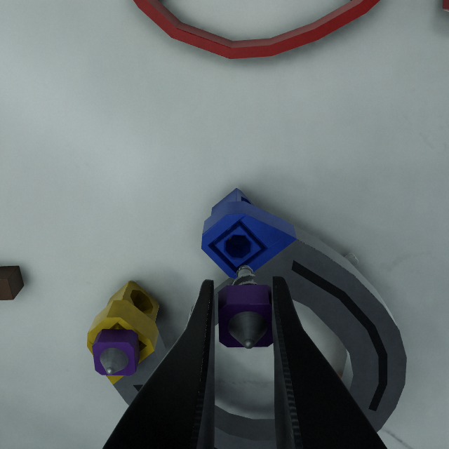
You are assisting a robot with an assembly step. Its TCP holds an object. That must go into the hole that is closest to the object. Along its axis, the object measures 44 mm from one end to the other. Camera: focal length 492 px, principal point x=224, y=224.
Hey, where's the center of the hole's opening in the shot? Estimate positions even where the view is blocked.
x=238, y=247

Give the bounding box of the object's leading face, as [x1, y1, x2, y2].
[237, 263, 251, 275]

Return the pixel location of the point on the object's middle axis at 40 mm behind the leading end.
x=248, y=338

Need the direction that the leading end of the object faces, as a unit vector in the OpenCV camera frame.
[0.00, -0.52, 0.85]

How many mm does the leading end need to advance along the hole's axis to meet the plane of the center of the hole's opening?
26 mm

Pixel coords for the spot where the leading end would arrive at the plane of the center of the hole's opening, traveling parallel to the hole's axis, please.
x=244, y=242

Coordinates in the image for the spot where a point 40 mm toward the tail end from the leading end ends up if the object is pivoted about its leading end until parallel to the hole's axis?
x=245, y=326

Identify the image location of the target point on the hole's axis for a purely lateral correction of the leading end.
x=237, y=275

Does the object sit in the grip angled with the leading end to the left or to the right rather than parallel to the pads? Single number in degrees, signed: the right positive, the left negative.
-2

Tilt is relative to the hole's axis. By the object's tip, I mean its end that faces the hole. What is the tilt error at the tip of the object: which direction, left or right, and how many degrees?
Left, 2°

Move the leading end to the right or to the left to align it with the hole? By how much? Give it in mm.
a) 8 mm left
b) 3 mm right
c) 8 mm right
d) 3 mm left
d

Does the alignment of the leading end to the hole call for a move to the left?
Yes

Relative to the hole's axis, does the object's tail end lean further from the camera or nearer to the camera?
Further

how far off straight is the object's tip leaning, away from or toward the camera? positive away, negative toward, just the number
-7°

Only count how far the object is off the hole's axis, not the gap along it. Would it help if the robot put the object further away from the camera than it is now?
Yes

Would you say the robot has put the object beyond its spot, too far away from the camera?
No
